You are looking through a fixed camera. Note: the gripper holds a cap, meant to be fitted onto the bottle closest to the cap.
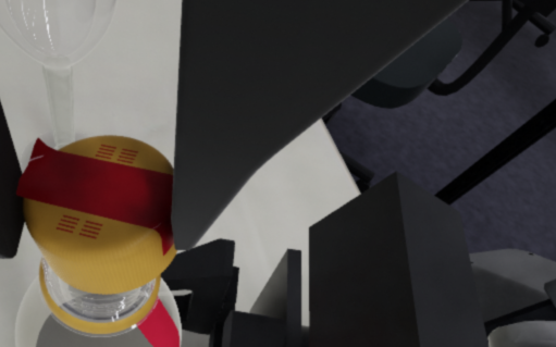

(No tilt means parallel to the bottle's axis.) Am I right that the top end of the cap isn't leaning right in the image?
Yes
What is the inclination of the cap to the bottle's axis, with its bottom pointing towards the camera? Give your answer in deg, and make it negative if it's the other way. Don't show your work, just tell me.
2
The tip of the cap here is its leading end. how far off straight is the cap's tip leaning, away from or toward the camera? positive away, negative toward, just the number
-2°
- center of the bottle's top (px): (101, 246)
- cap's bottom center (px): (111, 232)
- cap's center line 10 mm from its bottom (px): (102, 199)
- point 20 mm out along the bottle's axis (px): (102, 183)
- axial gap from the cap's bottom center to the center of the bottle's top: 6 mm
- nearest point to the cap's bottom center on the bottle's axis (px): (101, 231)
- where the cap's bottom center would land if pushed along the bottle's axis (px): (110, 246)
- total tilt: 13 degrees
